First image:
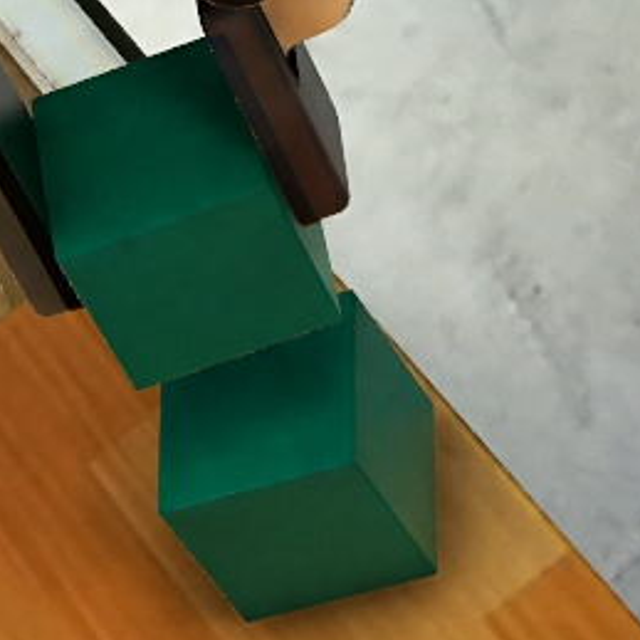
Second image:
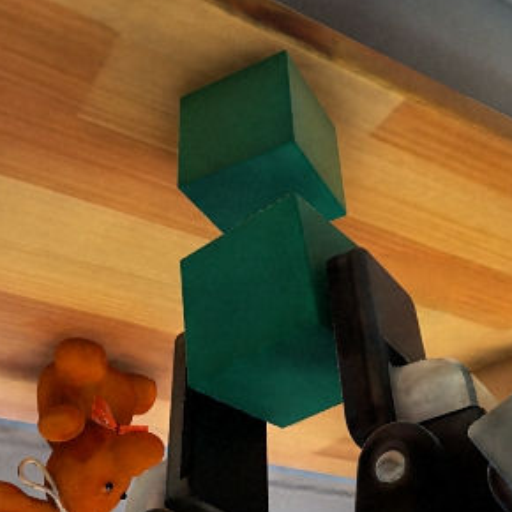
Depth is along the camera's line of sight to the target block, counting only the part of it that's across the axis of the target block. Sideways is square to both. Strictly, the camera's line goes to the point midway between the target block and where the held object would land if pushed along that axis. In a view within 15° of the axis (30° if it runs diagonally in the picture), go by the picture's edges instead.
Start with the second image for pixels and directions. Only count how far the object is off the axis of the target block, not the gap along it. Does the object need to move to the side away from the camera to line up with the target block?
Yes

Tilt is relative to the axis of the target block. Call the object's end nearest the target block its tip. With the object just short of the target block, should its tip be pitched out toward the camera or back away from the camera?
Out toward the camera

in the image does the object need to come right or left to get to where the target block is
left

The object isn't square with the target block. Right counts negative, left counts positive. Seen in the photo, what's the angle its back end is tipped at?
-5°

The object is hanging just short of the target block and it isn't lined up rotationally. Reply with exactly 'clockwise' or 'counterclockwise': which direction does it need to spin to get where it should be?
clockwise
